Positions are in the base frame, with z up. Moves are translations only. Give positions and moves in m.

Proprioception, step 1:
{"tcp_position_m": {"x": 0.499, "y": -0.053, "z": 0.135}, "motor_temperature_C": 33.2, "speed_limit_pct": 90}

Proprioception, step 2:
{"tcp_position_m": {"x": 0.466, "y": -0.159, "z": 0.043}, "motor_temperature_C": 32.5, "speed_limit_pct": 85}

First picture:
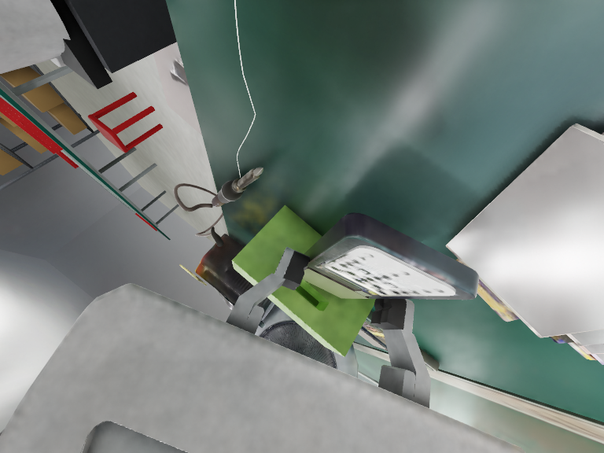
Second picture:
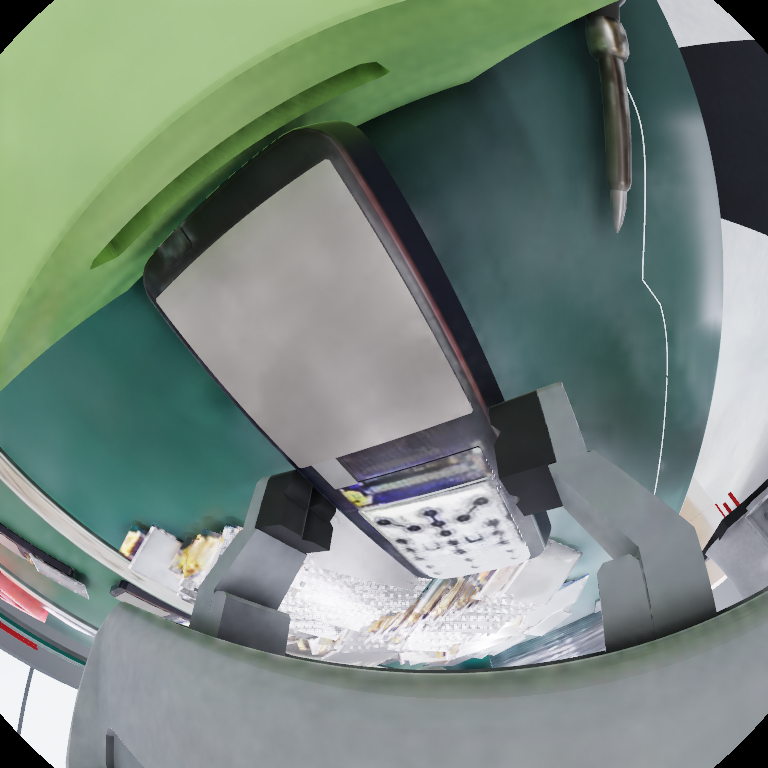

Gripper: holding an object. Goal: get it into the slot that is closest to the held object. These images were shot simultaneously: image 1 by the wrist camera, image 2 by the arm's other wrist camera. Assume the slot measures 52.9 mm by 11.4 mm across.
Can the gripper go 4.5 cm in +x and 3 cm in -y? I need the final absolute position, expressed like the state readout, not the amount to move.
{"x": 0.511, "y": -0.189, "z": 0.043}
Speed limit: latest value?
85%
